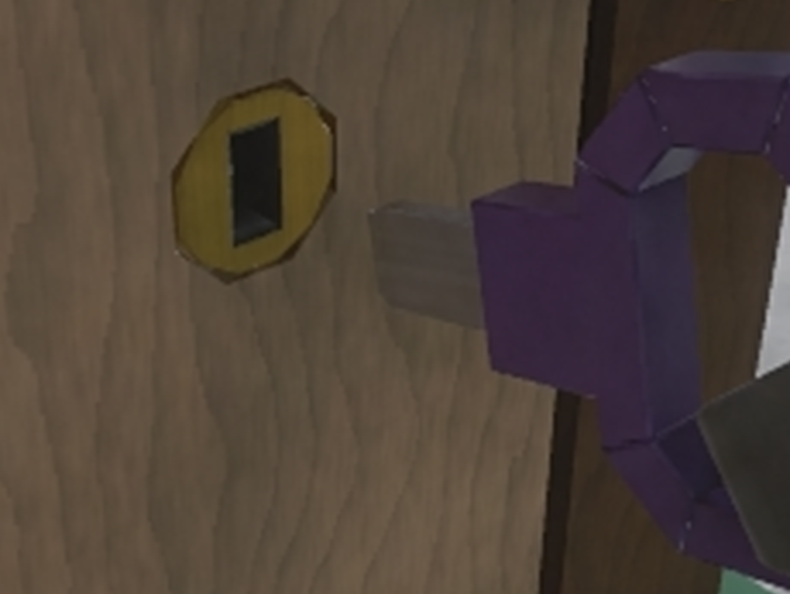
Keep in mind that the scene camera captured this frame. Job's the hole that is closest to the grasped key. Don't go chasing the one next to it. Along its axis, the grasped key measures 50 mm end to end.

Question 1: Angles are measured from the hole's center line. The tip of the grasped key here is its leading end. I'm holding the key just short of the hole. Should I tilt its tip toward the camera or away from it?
Toward the camera.
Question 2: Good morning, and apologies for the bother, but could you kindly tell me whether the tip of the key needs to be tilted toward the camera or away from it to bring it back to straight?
Toward
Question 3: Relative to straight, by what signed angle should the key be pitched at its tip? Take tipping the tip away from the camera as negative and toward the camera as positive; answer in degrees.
+9°
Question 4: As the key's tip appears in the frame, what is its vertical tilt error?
Tip tilted down
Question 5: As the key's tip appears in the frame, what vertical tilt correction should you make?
Tip tilted up
